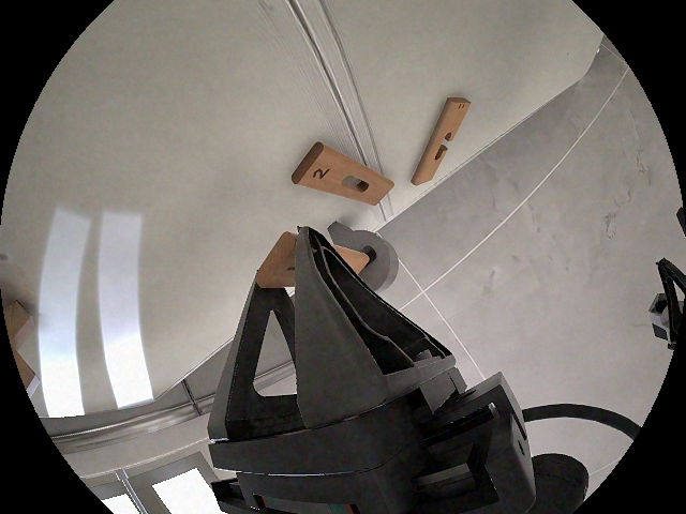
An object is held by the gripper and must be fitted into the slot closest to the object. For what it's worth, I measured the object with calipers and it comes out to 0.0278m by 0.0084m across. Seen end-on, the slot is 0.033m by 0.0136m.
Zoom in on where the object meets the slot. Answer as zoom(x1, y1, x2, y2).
zoom(280, 200, 420, 340)
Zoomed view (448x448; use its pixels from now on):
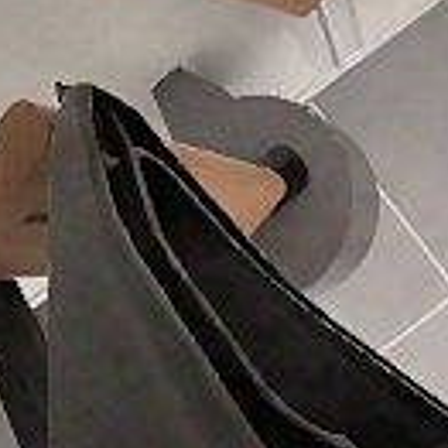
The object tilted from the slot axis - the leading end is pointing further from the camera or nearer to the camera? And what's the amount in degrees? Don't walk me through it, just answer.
1° further
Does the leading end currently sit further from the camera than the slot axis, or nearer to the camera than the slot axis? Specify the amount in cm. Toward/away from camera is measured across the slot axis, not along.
0.2 cm nearer
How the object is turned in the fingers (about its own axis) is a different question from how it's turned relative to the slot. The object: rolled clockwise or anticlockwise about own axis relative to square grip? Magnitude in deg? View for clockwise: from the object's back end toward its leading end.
13° anticlockwise
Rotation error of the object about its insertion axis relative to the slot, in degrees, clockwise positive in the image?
-11
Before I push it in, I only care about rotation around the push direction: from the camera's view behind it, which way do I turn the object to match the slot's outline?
Clockwise
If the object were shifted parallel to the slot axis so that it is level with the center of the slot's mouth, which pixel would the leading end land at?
(254, 221)
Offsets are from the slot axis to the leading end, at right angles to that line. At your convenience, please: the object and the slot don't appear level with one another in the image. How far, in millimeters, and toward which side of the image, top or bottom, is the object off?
Toward the bottom, 5 mm
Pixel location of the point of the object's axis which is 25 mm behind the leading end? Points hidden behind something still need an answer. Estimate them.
(197, 215)
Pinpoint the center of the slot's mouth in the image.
(250, 199)
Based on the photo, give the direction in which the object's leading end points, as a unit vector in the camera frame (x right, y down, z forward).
[0.42, 0.08, 0.90]
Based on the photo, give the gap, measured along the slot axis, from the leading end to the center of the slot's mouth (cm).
0.9
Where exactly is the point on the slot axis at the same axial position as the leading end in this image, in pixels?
(237, 196)
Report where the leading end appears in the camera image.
(241, 219)
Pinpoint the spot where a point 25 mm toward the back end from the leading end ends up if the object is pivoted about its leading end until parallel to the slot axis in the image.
(196, 213)
